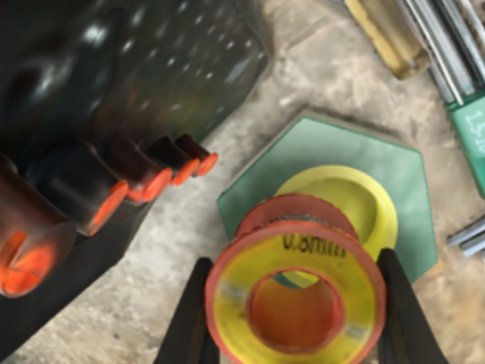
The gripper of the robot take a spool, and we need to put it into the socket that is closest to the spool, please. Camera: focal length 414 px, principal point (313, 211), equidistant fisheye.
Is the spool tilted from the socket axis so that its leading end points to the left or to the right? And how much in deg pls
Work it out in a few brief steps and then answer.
Leading end at (296, 258)
30 mm back along its center line: (293, 291)
If it were straight, that would be at (293, 301)
The difference has a component of 1.3 px to the right
At about 3.52 px/mm, that's 1.3 / 3.52 = 0.4 mm
Its back end leans asin(0.4 / 30) = 1° that way, so its leading end points to the left
Answer: left, 1 deg

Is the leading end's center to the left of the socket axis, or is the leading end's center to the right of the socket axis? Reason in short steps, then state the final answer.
Leading end at (296, 258), socket at (331, 233)
Gap along the axis ≈ 29.0 mm
Pushed straight in, it lands at (298, 230)
Its miss has a component of 33.0 px to the left
Scale that way ≈ 2.4 px/mm
Offset = 33.0 / 2.4 = 13.8 mm
Answer: left

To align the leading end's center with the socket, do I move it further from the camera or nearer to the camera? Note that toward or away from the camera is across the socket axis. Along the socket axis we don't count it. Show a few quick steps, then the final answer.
Leading end at (296, 258), socket at (331, 233)
Gap along the axis ≈ 29.0 mm
Pushed straight in, it lands at (298, 230)
Its miss has a component of 4.1 px nearer to the camera
Scale that way ≈ 2.25 px/mm
Offset = 4.1 / 2.25 = 1.8 mm
Answer: further

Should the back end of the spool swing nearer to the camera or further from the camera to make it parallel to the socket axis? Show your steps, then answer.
If it were straight, the spool would be seen about 24° from end-on
It's seen about 18° from end-on
Its back end leans 24 - 18 = 6° nearer to the camera, so its leading end points further from the camera
Answer: further

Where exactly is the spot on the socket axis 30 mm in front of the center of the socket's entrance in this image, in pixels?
(335, 263)

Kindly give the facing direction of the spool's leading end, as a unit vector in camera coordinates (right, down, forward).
[-0.02, -0.20, 0.98]

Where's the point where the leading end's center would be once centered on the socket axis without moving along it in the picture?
(335, 262)

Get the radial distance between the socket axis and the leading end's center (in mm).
13.9 mm
